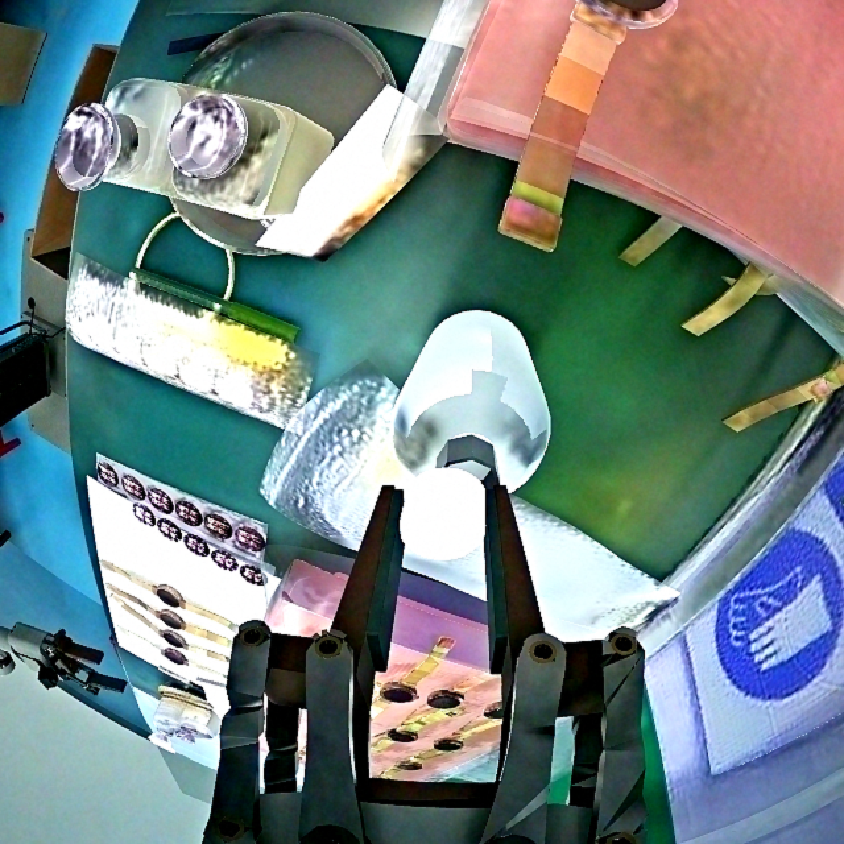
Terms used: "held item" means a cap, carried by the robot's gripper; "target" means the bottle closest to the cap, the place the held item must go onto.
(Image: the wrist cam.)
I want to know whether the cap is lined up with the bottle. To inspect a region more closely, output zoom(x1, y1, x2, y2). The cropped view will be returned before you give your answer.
zoom(340, 410, 550, 620)
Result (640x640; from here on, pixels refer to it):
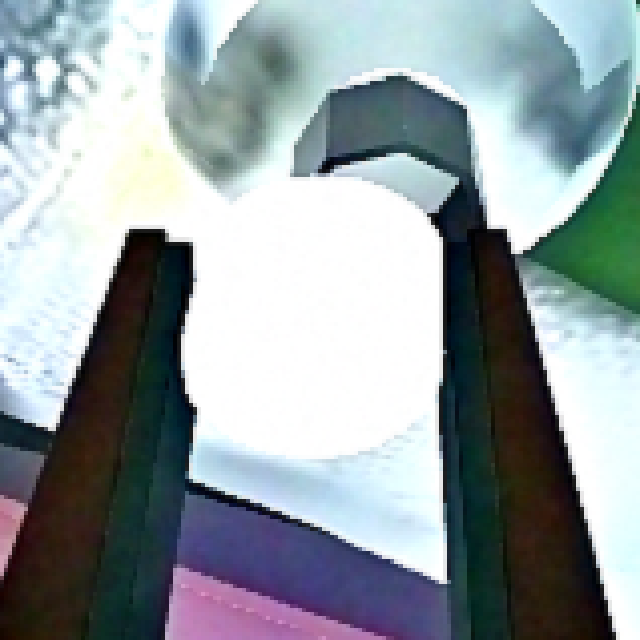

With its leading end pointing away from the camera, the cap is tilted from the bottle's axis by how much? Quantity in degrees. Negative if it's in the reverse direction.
-7

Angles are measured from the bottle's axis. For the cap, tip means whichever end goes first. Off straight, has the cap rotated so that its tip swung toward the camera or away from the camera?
Toward the camera

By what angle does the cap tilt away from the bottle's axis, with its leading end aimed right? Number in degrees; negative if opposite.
0

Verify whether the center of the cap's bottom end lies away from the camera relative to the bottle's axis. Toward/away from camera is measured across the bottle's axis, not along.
Yes
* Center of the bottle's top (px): x=390, y=226
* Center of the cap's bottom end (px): x=323, y=267
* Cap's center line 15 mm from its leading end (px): x=319, y=365
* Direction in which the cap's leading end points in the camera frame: [0.07, -0.57, 0.82]
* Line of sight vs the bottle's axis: 36°
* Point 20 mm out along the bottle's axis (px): x=392, y=340
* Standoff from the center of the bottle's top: 2.7 mm
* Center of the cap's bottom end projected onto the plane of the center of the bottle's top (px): x=324, y=253
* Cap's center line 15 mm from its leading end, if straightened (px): x=319, y=354
